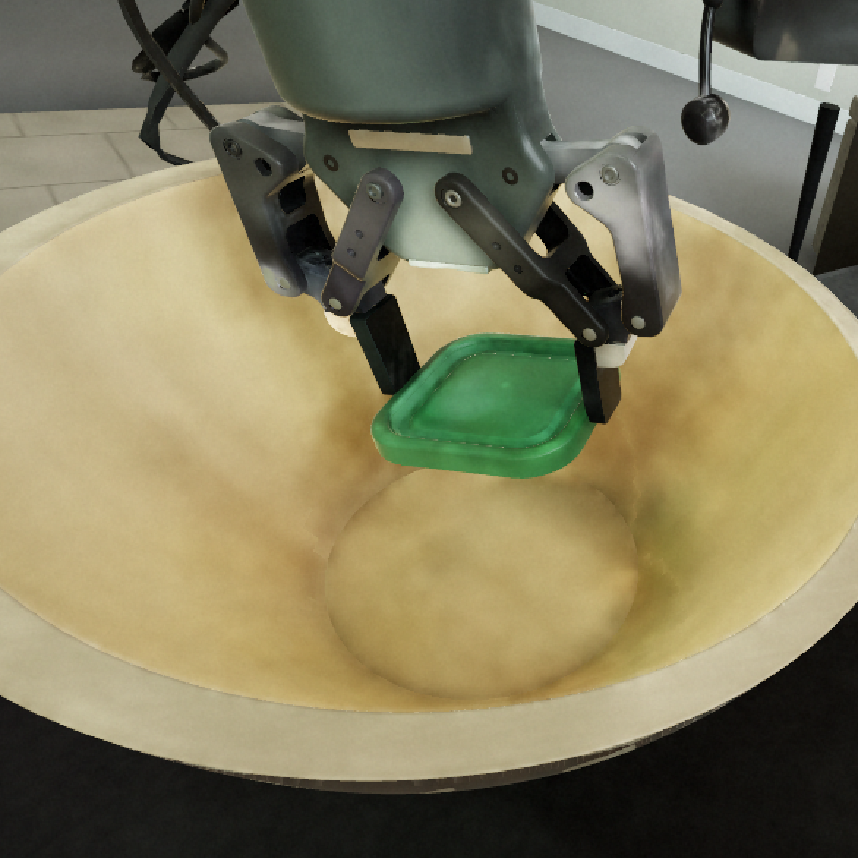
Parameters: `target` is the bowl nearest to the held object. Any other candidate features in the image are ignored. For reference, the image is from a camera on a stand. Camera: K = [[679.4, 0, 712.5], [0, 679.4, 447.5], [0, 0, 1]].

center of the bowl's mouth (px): (496, 447)
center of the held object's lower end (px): (505, 405)
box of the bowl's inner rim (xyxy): [119, 297, 785, 734]
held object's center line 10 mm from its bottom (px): (499, 386)
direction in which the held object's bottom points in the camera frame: [0.05, 0.76, 0.64]
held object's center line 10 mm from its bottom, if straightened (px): (505, 386)
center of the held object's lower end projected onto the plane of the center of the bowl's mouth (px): (505, 426)

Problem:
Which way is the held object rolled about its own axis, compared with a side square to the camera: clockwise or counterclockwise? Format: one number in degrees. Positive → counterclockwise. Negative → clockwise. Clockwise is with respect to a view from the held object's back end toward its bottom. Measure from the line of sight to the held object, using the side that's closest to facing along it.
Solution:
-35

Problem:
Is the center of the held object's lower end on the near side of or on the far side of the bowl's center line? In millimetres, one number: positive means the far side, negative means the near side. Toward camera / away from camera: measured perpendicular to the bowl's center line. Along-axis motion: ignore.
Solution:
13

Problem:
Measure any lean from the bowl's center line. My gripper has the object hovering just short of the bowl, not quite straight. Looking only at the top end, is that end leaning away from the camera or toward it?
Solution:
Away from the camera.

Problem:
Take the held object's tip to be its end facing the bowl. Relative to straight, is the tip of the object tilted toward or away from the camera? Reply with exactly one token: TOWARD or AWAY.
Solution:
TOWARD

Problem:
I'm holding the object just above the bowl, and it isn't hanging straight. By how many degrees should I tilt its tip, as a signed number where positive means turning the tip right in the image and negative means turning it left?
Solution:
-13°

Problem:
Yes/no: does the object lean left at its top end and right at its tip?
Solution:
yes
